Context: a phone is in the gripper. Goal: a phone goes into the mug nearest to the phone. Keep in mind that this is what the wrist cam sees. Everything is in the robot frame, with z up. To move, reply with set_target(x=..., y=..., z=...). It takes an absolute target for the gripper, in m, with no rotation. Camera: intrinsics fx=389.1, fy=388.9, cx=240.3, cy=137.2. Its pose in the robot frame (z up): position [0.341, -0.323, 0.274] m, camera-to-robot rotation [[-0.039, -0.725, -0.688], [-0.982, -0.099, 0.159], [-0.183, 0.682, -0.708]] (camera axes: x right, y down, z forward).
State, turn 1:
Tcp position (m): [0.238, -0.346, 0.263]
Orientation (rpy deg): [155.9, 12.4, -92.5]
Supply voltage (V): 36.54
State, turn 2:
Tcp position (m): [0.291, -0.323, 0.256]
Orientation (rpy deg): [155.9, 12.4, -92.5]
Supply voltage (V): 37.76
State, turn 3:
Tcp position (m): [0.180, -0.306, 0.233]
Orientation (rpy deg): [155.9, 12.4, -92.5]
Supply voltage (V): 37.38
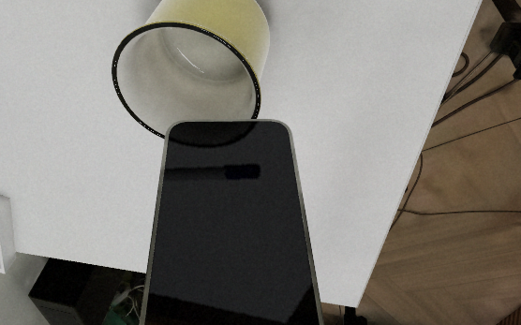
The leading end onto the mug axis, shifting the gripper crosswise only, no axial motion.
set_target(x=0.190, y=-0.275, z=0.233)

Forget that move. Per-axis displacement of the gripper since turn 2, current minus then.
[-0.111, 0.017, -0.023]

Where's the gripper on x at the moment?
0.180 m
